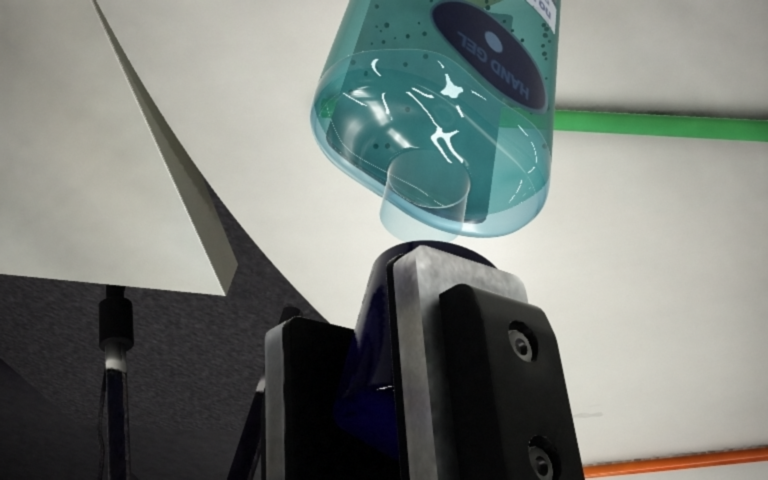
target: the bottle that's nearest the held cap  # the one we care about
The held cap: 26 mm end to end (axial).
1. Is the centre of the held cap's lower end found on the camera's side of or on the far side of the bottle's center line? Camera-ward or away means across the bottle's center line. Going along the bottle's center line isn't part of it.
camera's side

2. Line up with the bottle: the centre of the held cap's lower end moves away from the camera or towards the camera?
away

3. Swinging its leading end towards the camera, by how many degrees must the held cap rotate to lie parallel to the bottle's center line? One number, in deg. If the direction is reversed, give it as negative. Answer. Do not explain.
1

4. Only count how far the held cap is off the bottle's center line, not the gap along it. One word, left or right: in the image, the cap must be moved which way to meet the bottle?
left

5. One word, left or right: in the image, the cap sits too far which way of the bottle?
right

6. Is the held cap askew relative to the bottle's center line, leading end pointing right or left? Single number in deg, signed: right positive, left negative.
1
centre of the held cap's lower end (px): [438, 284]
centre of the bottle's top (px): [430, 178]
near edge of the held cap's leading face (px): [447, 240]
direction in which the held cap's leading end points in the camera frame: [0.19, -0.75, 0.63]
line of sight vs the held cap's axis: 53°
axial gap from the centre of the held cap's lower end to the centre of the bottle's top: 24.9 mm
